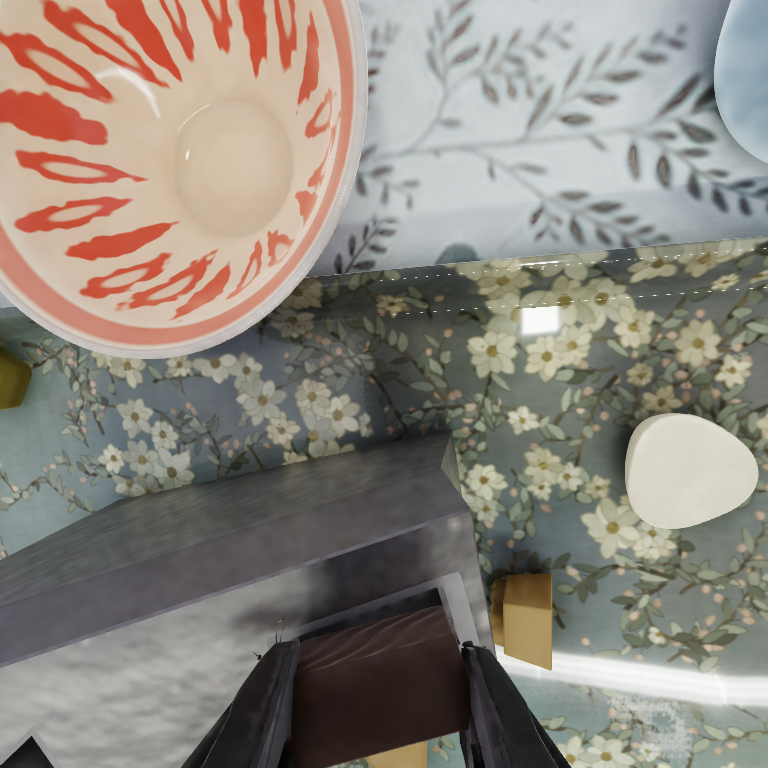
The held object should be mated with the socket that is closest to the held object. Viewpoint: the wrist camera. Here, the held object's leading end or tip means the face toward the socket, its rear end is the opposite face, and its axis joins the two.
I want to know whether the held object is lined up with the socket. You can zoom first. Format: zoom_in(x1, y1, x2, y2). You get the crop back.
zoom_in(230, 428, 570, 768)
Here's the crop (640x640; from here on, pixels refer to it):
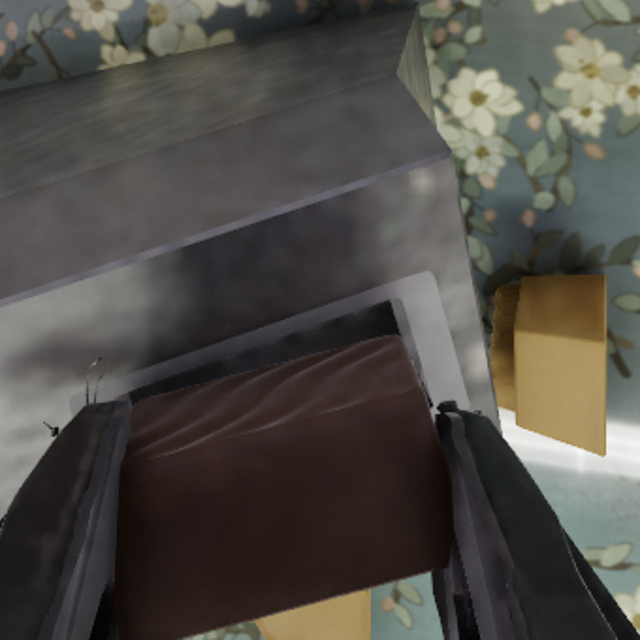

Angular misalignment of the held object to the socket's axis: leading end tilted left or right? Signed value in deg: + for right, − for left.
6

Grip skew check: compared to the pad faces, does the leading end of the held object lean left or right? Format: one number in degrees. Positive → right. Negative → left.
1

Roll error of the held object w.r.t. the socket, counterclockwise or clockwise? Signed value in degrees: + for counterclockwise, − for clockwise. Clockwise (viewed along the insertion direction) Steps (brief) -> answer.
Across its leading end, its midline runs from (141, 465) to (421, 391)
Matched to the socket, that would run from (142, 469) to (420, 387)
So it's rolled about 2° clockwise
Final answer: -2

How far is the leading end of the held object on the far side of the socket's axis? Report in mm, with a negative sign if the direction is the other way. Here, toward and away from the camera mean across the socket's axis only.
-1.9

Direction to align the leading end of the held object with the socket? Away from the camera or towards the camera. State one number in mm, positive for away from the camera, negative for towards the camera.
1.9

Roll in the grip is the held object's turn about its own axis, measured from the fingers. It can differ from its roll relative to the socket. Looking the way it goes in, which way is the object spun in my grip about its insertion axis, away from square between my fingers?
Counterclockwise

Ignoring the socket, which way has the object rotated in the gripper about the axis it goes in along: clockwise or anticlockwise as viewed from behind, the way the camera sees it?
anticlockwise

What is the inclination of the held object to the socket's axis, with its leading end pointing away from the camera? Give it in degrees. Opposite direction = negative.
29

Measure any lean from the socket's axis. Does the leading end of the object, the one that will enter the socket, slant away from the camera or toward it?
away
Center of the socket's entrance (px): (276, 404)
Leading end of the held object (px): (282, 428)
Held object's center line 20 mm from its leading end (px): (280, 514)
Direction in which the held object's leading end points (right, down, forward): [0.00, 0.16, 0.99]
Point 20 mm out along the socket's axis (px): (317, 562)
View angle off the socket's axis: 47°
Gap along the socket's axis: 5.2 mm
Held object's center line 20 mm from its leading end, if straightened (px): (327, 601)
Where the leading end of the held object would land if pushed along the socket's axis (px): (273, 393)
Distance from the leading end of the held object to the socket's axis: 1.9 mm
